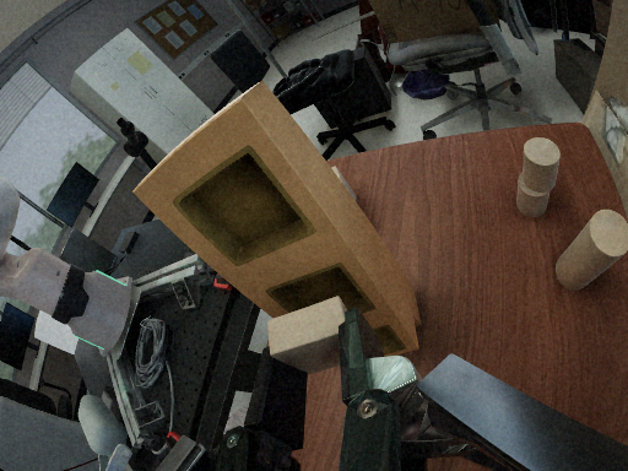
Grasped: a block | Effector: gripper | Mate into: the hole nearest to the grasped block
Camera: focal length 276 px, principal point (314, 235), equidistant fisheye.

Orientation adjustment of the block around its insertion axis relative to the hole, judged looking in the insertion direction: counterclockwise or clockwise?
counterclockwise
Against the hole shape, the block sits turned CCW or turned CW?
CW
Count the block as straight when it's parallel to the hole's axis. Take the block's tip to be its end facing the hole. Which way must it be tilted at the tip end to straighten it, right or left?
right
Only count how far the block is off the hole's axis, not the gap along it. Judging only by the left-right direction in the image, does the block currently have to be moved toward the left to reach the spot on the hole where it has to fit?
No
